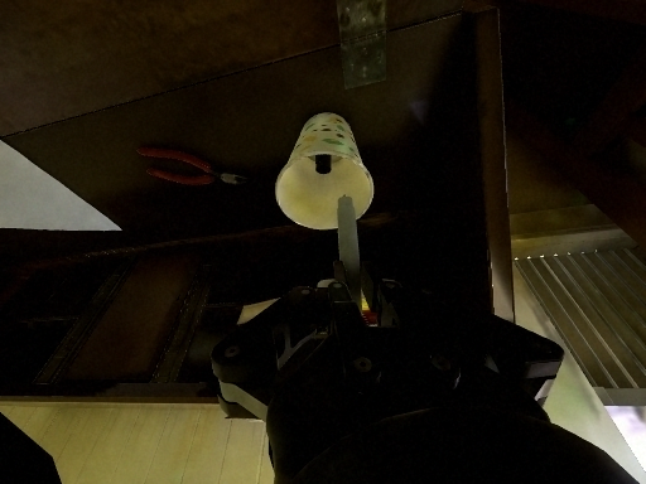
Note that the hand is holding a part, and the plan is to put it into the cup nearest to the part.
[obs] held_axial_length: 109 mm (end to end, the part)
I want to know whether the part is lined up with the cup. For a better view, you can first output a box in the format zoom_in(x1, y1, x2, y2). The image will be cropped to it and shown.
zoom_in(280, 70, 490, 280)
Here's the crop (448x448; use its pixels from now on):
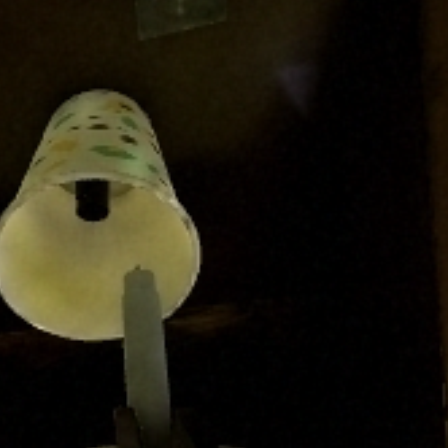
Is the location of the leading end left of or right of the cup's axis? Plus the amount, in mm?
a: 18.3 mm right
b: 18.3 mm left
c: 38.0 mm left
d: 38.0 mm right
a
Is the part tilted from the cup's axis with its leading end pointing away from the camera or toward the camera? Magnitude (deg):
toward, 14°
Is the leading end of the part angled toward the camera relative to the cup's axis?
yes
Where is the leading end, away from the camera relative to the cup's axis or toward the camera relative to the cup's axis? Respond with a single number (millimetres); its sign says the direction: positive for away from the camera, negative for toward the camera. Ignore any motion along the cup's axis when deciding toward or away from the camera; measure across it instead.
-1.9
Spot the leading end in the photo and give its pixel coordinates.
(138, 266)
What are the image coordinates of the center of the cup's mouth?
(95, 271)
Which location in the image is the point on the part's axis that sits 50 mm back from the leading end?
(145, 374)
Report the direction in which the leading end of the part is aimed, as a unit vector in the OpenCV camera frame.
[-0.02, -0.91, 0.41]
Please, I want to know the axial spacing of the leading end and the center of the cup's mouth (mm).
0.1 mm
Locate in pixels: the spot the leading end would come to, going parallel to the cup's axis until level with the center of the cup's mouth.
(138, 266)
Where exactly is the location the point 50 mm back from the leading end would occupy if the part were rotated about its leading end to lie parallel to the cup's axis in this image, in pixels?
(144, 357)
